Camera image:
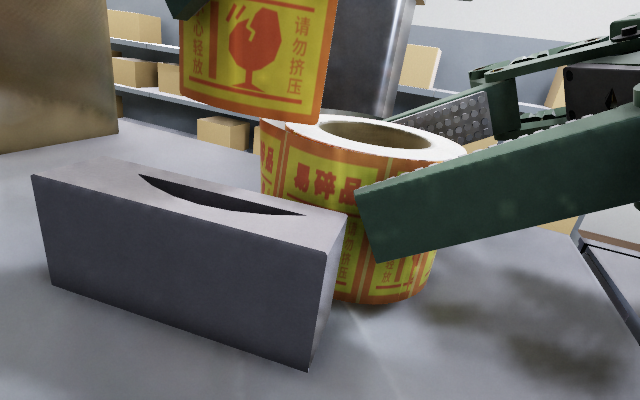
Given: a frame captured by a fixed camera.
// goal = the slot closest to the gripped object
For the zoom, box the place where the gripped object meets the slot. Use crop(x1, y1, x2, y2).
crop(70, 0, 400, 330)
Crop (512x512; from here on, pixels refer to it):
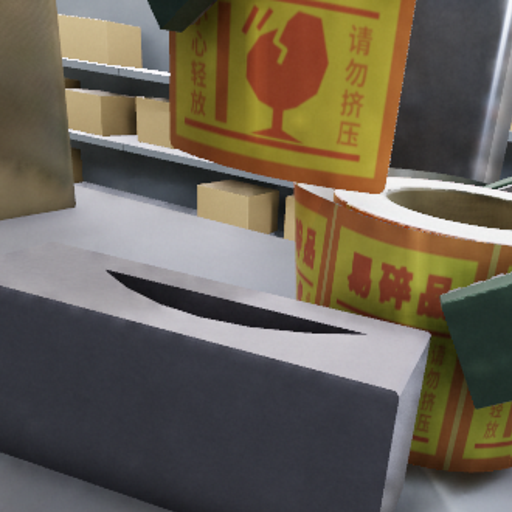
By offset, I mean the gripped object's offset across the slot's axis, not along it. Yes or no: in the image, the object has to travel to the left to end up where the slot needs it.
Yes
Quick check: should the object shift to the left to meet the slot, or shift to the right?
It should shift to the left.
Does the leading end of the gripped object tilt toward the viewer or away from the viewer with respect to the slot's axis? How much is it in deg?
Away, 3°
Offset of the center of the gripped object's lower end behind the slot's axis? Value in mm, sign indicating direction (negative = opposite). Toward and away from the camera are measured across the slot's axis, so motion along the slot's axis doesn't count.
29.4
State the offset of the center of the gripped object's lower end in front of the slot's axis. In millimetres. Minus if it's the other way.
-29.4
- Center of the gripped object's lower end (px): (264, 172)
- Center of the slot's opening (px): (215, 308)
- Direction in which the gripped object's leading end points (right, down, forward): [-0.16, 0.89, 0.42]
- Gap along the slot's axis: 19.4 mm
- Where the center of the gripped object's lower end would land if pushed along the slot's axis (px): (260, 258)
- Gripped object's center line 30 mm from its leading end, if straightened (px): (272, 14)
